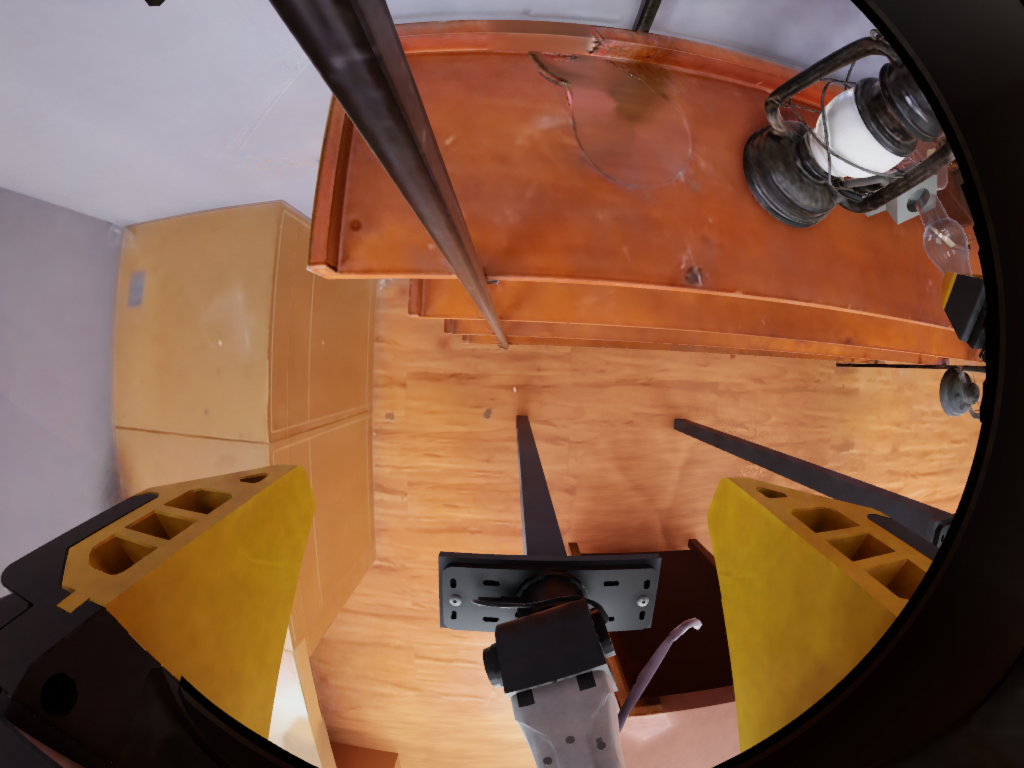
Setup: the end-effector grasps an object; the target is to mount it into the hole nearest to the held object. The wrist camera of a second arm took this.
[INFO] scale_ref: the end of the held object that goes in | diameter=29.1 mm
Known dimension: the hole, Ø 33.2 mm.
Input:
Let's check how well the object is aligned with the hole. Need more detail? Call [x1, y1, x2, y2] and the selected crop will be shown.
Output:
[870, 150, 1010, 290]
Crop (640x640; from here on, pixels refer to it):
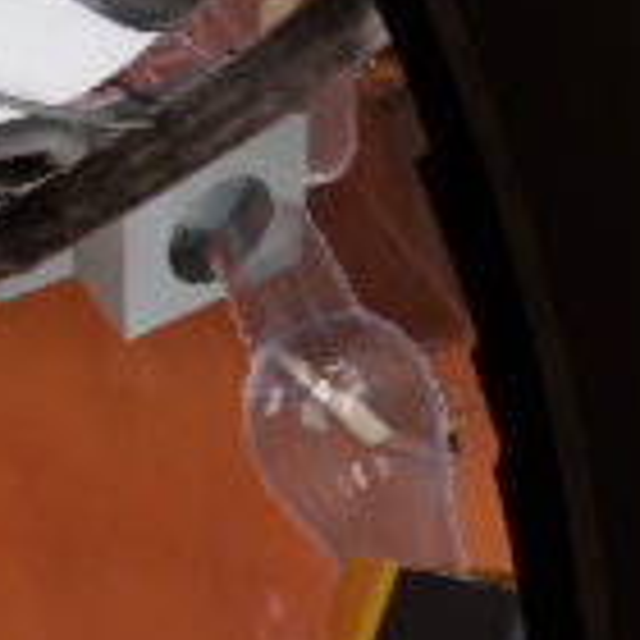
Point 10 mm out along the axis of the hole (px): (244, 260)
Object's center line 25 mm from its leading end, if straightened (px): (317, 309)
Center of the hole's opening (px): (221, 230)
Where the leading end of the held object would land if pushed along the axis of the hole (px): (239, 210)
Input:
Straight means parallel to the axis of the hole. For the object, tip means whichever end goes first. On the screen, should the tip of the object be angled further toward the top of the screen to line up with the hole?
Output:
No
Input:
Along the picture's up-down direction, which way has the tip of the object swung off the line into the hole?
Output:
Upward
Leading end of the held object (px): (257, 231)
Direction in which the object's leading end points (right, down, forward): [-0.06, -0.96, 0.28]
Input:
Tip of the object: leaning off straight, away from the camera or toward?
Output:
Toward
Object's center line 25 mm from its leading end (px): (302, 326)
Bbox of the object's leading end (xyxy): [207, 196, 306, 266]
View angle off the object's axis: 64°
